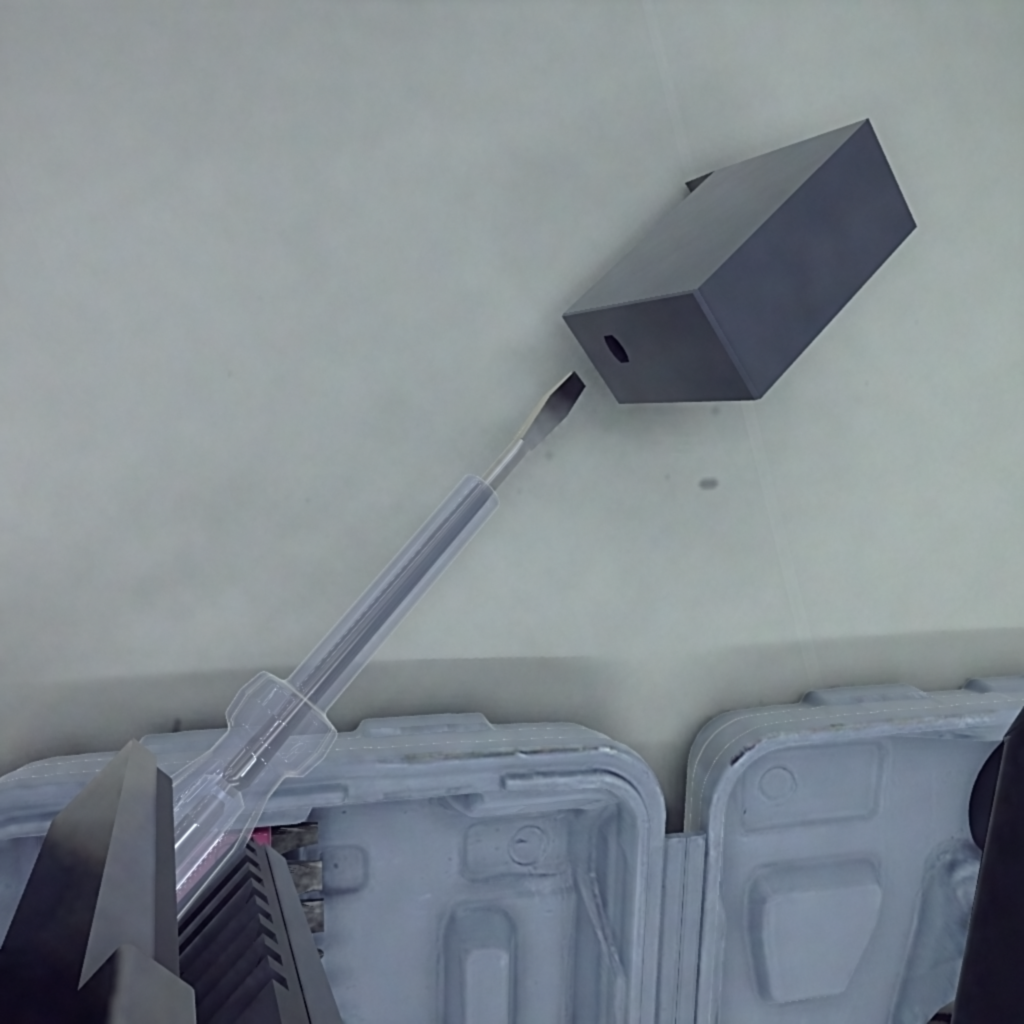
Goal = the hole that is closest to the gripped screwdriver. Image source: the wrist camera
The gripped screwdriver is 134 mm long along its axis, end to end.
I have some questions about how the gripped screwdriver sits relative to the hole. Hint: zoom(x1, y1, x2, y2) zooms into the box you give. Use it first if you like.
zoom(410, 260, 700, 550)
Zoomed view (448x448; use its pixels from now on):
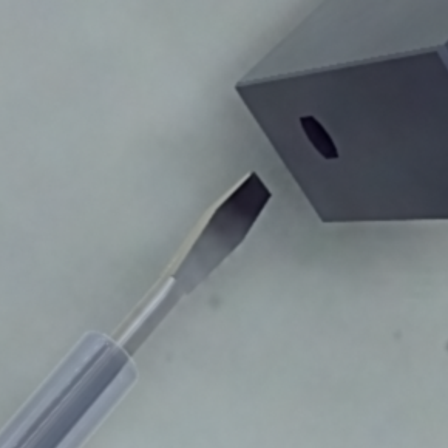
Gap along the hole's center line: 6.5 mm
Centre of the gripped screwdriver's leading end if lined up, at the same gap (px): [275, 180]

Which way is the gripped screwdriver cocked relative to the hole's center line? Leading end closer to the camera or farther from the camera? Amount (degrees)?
2.2 deg farther

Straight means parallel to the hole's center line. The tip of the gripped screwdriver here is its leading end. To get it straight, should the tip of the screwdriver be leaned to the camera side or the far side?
Lean it 2.2° to the camera side.

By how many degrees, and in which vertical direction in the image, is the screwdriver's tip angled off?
4.3° up
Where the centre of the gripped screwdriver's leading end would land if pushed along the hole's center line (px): [304, 140]

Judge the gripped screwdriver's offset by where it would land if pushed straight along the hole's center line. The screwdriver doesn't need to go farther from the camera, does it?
No, it doesn't.
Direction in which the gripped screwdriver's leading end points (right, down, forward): [0.60, -0.72, 0.35]
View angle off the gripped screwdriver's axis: 60.7 deg
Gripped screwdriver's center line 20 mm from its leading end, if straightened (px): [119, 322]
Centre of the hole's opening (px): [319, 137]
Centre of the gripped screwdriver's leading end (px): [261, 183]

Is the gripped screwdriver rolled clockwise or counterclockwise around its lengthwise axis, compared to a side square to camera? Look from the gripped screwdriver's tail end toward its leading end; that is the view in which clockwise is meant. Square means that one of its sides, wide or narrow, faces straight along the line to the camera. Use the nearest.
Clockwise
